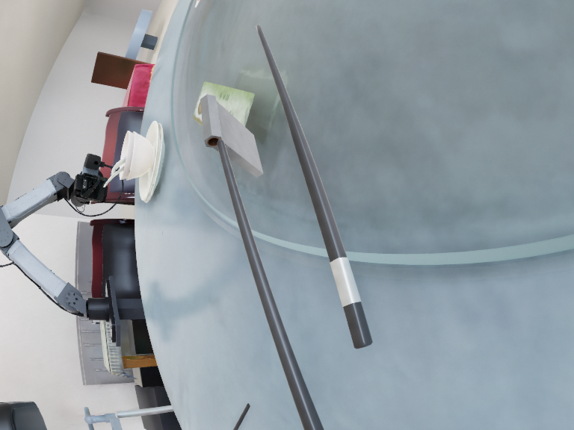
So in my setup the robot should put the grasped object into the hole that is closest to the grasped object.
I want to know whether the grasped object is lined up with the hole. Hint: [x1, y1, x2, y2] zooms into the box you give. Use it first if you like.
[170, 110, 270, 210]
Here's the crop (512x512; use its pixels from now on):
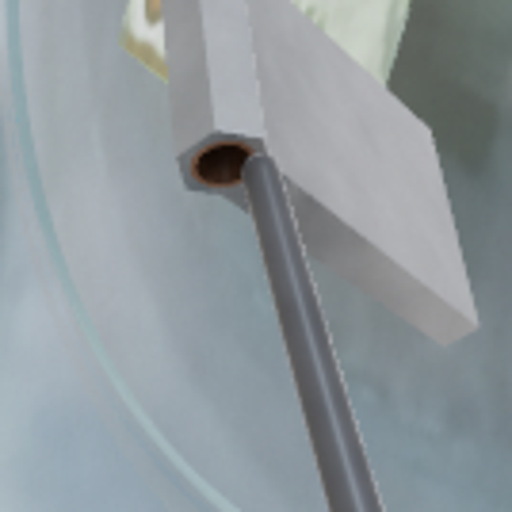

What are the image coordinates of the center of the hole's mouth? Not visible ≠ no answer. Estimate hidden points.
(224, 164)

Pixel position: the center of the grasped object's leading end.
(257, 162)

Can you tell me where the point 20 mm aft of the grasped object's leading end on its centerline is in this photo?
(294, 295)

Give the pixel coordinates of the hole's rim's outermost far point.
(227, 183)

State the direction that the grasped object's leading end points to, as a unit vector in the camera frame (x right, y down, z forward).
[-0.32, -0.84, 0.44]

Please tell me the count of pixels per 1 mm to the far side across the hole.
5.8

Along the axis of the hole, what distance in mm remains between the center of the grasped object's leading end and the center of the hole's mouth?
1 mm

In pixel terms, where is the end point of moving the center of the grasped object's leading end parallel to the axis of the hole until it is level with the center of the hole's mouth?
(256, 154)

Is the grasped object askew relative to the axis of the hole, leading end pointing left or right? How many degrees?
5 degrees left

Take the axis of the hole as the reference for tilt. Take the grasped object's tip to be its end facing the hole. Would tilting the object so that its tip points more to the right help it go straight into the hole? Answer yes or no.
yes

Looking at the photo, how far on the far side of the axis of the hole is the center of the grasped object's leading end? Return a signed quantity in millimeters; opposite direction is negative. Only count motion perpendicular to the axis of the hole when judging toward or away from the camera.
-1

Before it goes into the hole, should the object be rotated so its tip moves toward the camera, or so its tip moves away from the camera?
It should be rotated so its tip moves toward the camera.
